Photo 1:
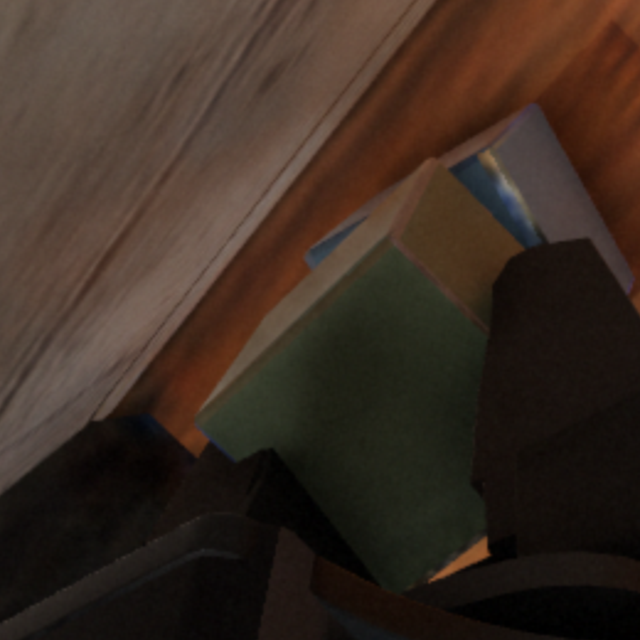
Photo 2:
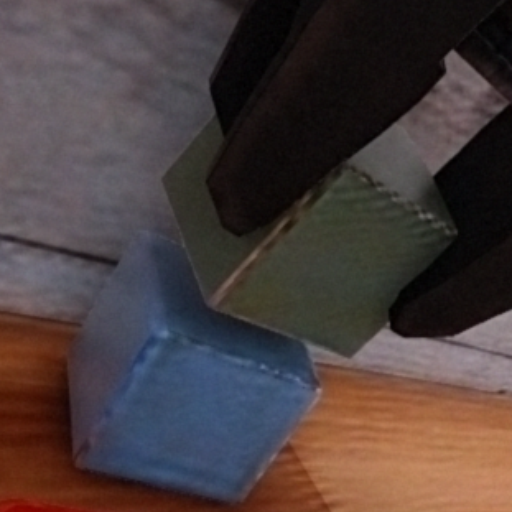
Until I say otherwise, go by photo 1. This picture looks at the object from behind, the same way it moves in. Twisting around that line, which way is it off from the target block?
Counterclockwise.
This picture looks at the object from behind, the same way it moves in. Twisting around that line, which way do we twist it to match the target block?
Clockwise.
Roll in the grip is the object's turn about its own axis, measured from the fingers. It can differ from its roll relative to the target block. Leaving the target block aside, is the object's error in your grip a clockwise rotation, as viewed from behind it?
No
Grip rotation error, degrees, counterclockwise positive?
+12°
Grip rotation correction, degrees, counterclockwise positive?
-12°
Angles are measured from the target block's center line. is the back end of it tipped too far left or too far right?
right
